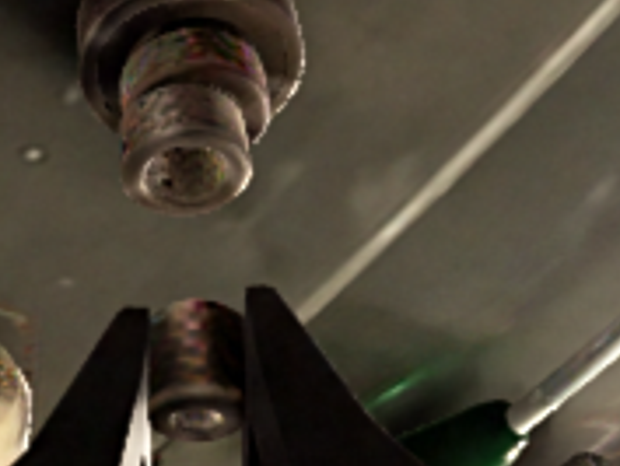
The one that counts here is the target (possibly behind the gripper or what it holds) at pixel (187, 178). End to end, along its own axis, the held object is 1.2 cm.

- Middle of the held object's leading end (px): [196, 323]
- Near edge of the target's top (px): [181, 133]
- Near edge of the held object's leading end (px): [193, 295]
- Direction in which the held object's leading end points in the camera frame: [0.02, -0.66, 0.75]
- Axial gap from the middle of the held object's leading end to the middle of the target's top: 19.9 mm
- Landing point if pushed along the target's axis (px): [180, 188]
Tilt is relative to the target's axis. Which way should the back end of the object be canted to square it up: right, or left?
It should be canted right.
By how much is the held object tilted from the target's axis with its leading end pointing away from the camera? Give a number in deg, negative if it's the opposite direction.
-1
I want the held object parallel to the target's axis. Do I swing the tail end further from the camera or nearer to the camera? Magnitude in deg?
1° nearer
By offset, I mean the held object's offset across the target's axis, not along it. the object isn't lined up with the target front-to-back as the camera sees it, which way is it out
back, away from the camera
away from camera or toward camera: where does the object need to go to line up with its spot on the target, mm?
toward camera, 1.8 mm
